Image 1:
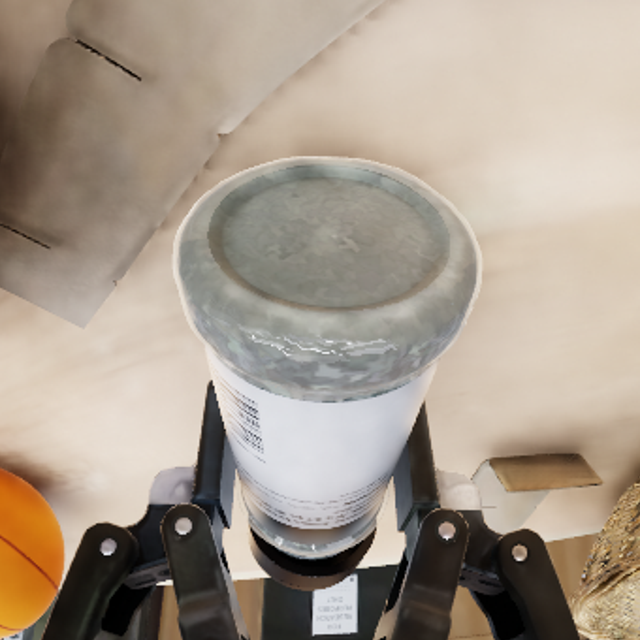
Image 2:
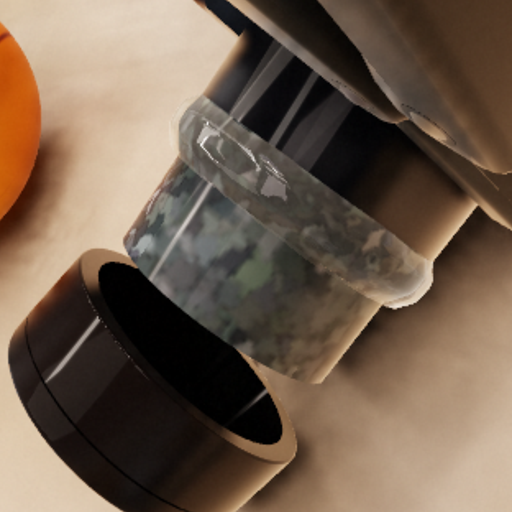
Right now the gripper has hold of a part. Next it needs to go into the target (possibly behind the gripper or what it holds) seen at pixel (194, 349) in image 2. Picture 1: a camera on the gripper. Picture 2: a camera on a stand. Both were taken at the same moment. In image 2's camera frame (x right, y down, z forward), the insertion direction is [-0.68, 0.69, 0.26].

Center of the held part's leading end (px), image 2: [225, 305]
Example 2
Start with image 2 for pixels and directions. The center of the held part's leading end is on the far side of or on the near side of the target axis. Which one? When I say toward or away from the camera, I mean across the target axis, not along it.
Far side
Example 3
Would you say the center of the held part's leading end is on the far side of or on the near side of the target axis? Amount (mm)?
1.4 mm to the far side
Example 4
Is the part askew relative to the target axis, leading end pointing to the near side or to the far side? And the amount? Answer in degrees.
1 deg to the near side
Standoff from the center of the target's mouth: 9.0 mm
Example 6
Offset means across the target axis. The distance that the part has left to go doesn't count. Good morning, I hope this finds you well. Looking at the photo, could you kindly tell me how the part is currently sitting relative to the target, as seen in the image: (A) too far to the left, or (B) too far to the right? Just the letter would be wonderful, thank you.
A
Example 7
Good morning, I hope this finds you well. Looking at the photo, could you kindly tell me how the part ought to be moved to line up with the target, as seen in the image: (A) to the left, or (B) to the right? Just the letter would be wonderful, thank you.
B
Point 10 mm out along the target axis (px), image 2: [234, 308]
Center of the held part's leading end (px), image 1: [311, 504]
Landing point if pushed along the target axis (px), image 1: [308, 514]
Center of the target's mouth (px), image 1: [313, 514]
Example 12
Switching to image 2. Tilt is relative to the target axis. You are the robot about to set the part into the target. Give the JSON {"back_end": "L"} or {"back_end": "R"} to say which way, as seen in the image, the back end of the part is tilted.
{"back_end": "L"}
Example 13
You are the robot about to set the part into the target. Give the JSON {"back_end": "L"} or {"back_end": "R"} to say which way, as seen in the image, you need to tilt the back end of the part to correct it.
{"back_end": "R"}
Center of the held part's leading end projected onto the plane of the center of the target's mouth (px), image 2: [190, 342]
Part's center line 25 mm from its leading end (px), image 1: [313, 476]
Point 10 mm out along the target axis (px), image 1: [317, 503]
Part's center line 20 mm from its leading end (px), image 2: [295, 208]
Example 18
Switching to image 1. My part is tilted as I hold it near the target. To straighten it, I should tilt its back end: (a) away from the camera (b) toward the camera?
a
